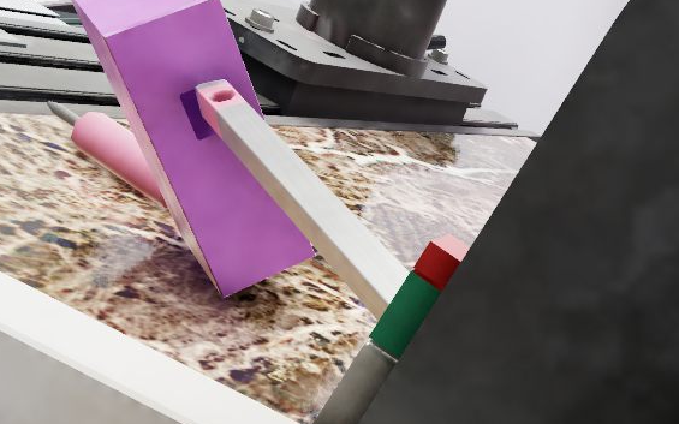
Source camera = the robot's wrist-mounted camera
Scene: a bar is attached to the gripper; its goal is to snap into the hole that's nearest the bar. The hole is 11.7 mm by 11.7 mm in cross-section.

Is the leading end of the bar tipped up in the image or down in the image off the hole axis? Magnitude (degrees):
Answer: 0°
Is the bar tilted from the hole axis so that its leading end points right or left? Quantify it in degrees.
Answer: 0°
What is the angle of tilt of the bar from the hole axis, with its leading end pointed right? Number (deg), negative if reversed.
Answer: 0
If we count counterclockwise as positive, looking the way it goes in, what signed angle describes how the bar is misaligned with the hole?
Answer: -7°
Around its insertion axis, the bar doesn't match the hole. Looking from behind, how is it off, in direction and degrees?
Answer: Clockwise by 7°
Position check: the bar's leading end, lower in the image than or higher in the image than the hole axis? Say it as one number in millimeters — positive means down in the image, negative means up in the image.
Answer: -5
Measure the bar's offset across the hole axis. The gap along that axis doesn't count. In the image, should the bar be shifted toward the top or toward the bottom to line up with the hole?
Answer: Toward the bottom
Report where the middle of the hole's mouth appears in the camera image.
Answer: [213, 108]
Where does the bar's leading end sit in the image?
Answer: [205, 88]
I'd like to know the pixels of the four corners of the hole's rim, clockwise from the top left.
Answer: [178, 95], [228, 75], [245, 121], [198, 141]
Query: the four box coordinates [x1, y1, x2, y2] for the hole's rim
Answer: [178, 75, 245, 141]
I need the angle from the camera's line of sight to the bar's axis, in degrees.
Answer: 25°
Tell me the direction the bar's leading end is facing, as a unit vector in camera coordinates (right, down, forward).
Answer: [-0.54, -0.51, 0.67]
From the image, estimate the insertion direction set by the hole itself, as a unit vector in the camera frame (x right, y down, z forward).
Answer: [-0.53, -0.51, 0.68]
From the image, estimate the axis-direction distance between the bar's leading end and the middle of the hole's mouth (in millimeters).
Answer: 0 mm
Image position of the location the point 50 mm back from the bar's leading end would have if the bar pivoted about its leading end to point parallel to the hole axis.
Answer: [284, 177]
